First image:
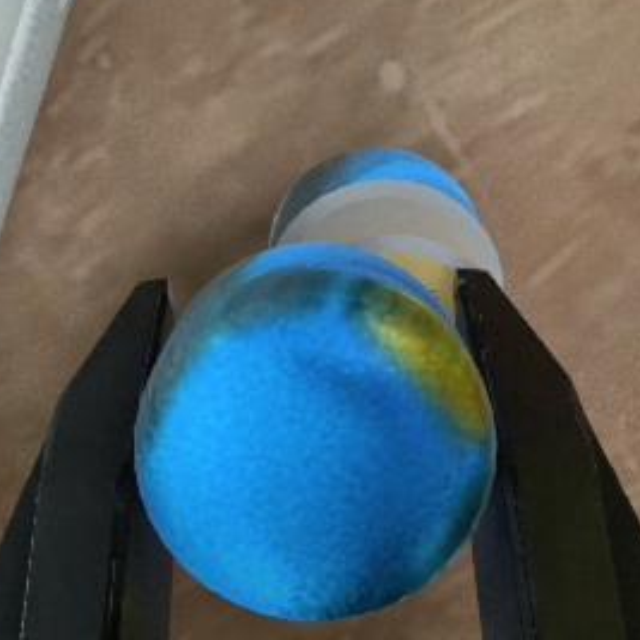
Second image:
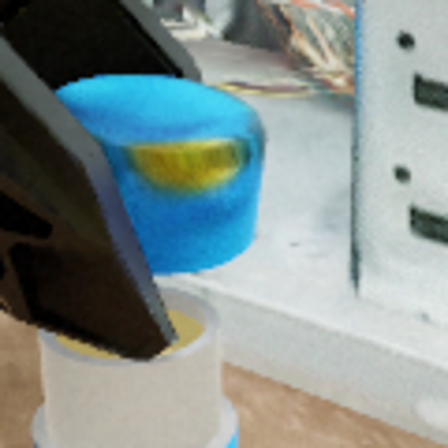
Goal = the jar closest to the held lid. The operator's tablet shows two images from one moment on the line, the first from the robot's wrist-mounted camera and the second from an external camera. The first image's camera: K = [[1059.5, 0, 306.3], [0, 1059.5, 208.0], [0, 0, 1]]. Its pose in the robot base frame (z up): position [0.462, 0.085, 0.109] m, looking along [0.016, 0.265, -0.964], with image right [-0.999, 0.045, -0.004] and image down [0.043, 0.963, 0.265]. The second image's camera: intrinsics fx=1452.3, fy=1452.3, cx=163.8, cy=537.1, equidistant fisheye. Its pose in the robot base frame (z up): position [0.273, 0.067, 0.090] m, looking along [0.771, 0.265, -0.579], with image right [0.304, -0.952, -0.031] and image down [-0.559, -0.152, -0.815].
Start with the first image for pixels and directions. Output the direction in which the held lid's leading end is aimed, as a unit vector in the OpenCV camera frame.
[0.01, -0.14, 0.99]

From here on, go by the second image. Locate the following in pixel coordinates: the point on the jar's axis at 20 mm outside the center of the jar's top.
(123, 198)

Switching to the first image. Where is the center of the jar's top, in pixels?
(393, 344)

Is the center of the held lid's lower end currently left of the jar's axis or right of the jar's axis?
left

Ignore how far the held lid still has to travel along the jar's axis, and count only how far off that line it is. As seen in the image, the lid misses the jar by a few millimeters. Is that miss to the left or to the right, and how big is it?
To the left, 9.2 mm

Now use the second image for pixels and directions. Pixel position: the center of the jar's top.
(129, 322)

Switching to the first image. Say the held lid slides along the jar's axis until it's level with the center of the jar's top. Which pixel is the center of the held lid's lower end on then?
(314, 350)

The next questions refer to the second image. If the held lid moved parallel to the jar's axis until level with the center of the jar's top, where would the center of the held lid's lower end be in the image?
(146, 296)

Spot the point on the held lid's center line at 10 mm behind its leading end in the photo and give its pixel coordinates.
(149, 165)

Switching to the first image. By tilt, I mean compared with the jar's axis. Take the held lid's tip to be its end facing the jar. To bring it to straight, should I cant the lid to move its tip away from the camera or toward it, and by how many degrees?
Tip toward the camera, 7°

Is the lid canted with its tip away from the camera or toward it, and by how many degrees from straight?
Tip away from the camera, 7°

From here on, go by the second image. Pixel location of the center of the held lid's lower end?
(144, 226)

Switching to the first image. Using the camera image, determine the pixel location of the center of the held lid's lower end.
(315, 393)

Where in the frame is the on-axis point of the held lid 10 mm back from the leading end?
(314, 426)
